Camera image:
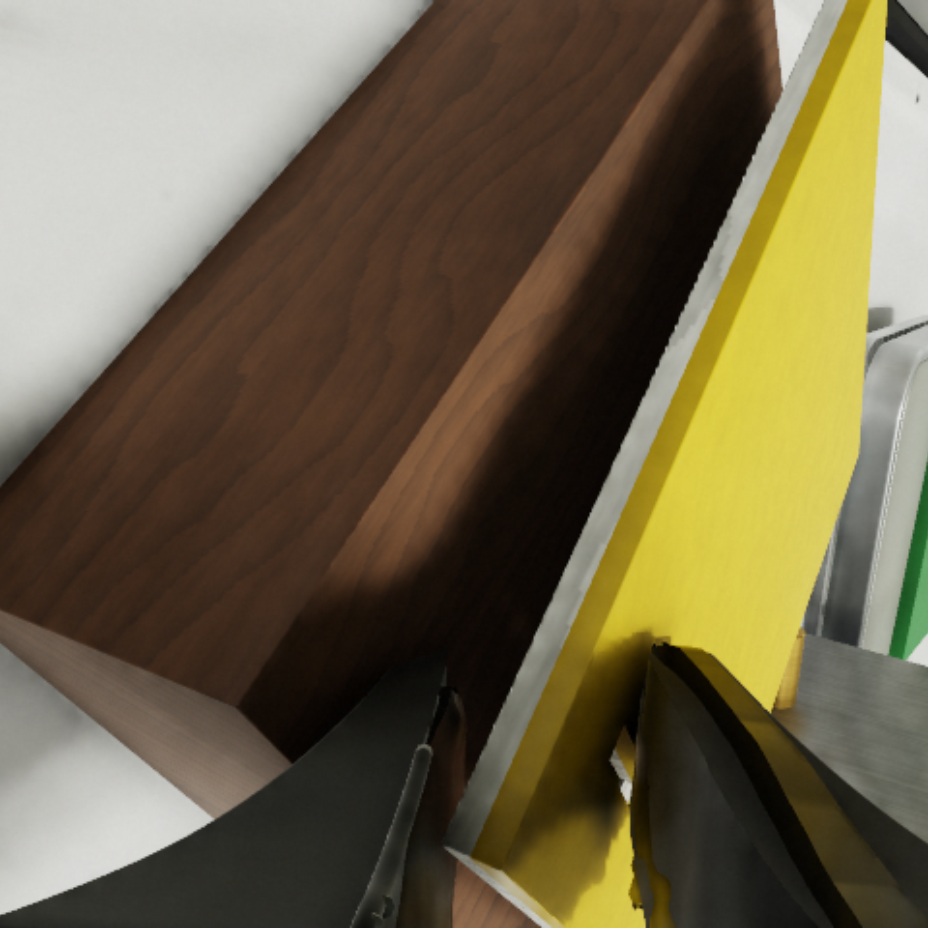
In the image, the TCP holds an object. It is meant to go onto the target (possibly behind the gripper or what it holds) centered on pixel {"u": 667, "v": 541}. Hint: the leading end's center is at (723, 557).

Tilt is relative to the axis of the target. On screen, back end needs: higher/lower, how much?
Higher, 2°

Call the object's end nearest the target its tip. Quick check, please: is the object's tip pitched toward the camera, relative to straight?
Yes

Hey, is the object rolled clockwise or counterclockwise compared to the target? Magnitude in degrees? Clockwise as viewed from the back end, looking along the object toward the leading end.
6° counterclockwise
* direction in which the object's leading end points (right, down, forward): [-0.89, -0.24, 0.38]
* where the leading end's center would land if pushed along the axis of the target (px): (669, 544)
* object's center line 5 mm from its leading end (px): (754, 566)
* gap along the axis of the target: 8.9 mm
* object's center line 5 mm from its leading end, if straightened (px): (754, 565)
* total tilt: 6°
